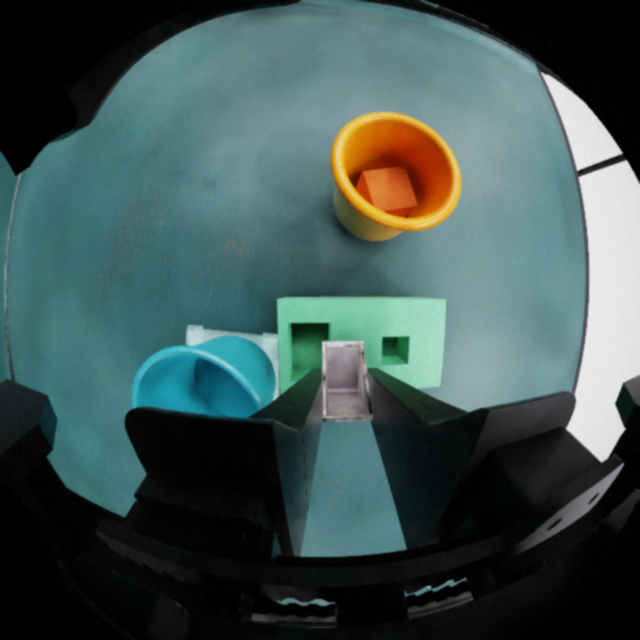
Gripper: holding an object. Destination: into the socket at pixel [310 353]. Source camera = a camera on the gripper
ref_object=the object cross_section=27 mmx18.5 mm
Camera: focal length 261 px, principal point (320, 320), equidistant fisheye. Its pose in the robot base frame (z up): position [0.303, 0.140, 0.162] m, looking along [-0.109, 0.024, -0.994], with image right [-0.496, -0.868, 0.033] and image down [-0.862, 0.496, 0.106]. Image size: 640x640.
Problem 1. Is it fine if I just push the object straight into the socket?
No. Swing the object's back end 4° farther from the camera, pivoting on its leading end. Shift the object 13.1 mm left and 9.8 mm closer to the camera. Then push it straight in.

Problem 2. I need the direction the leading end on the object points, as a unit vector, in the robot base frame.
[-0.08, 0.00, -1.00]

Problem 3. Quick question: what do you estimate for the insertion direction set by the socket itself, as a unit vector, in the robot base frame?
[0.00, 0.00, -1.00]

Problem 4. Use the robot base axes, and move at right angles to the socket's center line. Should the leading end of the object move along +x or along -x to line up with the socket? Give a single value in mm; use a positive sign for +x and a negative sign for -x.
13.3

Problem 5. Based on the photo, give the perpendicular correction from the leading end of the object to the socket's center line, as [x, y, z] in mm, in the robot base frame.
[13.3, 9.5, 0.0]

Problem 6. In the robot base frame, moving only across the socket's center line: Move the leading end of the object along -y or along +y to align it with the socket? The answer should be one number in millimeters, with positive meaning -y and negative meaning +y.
-9.5

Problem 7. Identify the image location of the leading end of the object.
(342, 368)

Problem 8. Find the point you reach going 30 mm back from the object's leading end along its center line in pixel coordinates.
(348, 388)

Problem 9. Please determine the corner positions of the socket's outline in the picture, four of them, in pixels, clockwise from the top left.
(287, 323), (331, 322), (331, 381), (289, 381)

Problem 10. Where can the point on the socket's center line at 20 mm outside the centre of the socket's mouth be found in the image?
(309, 364)

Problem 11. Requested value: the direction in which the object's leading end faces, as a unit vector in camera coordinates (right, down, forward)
[0.01, -0.04, 1.00]

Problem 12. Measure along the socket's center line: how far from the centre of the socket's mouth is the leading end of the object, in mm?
Can't tell exactly when looking along the axis: roughly 0 to 10 mm. A look from the side would help.

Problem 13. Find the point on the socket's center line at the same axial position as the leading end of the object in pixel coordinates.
(310, 354)

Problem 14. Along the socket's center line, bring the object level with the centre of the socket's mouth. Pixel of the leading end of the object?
(341, 366)

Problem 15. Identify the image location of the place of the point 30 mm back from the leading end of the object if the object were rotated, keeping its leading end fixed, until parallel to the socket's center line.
(351, 393)
